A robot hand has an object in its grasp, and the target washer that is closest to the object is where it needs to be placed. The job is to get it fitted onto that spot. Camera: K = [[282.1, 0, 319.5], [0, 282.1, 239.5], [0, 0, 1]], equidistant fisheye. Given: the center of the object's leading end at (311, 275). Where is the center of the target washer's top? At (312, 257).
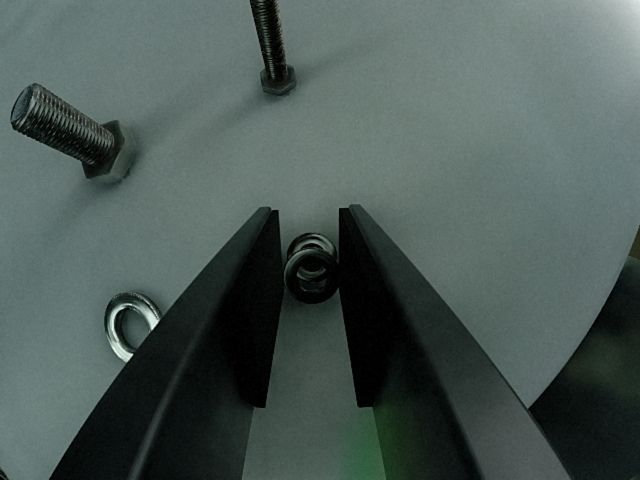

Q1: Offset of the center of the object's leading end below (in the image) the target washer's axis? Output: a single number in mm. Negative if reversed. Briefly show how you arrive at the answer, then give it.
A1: Lower end at (311, 275), target washer at (312, 257)
Gap along the axis ≈ 12.2 mm
Pushed straight on, it lands at (312, 273)
Its miss has a component of 16.2 px toward the bottom of the picture
Scale that way ≈ 2.58 px/mm
Offset = 16.2 / 2.58 = 6.3 mm
So: 6.3
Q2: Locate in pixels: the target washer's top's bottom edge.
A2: (312, 282)
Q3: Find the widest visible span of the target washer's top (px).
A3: 51 px
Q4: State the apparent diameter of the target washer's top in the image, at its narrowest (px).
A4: 50 px
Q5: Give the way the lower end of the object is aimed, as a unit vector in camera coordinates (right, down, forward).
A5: [-0.02, -0.09, 1.00]
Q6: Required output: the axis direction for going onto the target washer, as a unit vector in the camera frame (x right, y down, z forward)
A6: [-0.02, 0.07, 1.00]
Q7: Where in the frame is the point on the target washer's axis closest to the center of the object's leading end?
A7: (311, 257)
